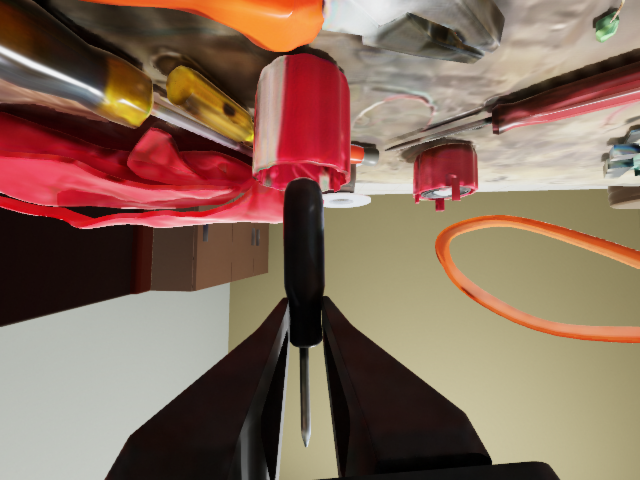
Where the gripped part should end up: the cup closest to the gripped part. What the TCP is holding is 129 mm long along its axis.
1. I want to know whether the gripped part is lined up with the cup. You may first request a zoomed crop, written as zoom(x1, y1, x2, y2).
zoom(200, 120, 420, 340)
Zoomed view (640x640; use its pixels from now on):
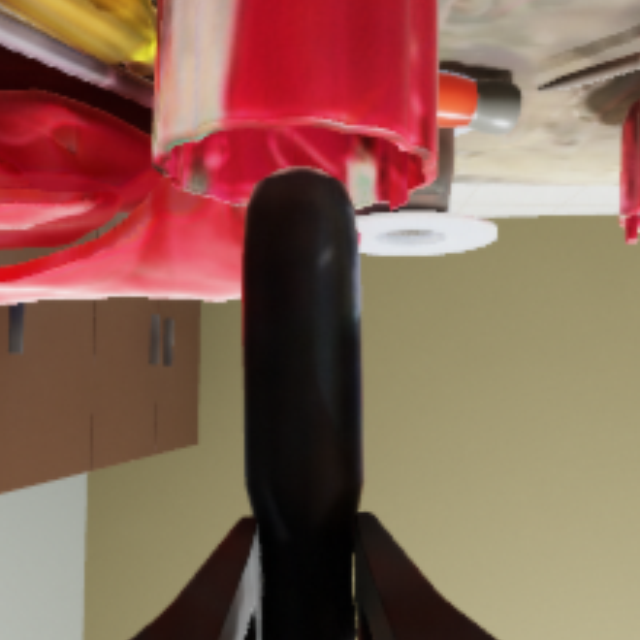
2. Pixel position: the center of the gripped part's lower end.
[299, 175]
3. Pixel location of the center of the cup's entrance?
[298, 175]
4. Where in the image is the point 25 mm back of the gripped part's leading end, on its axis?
[302, 316]
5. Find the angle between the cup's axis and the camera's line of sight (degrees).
72
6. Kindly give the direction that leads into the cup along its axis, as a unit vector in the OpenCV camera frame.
[0.00, -1.00, 0.06]
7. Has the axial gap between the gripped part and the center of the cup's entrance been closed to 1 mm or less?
yes
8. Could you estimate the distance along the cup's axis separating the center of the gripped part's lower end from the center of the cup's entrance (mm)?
0.8
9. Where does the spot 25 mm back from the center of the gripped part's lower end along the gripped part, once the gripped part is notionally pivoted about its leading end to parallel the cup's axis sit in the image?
[298, 316]
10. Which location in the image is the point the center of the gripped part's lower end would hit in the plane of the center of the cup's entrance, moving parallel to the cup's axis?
[299, 170]
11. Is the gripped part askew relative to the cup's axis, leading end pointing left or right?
left
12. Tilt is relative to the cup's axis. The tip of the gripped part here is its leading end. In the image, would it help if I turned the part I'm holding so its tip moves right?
Yes
